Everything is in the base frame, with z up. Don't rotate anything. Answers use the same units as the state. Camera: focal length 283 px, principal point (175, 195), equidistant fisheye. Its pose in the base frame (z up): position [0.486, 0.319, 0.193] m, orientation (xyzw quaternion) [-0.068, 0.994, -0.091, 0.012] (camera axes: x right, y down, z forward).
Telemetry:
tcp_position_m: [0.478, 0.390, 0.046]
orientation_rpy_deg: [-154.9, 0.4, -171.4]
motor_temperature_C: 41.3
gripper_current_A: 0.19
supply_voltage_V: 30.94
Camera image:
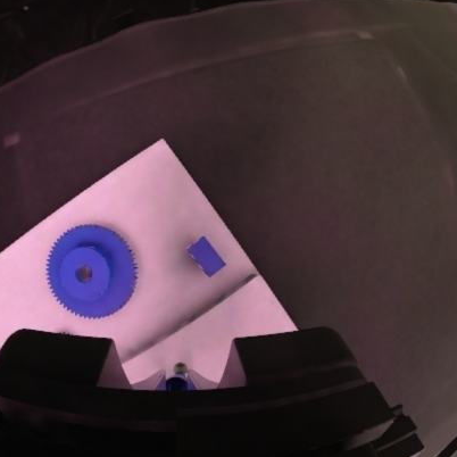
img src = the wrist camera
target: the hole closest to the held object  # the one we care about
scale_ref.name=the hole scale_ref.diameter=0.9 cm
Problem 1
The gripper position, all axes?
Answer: [0.478, 0.390, 0.046]
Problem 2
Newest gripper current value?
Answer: 0.19 A
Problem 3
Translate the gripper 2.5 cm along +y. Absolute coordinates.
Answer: [0.478, 0.415, 0.046]
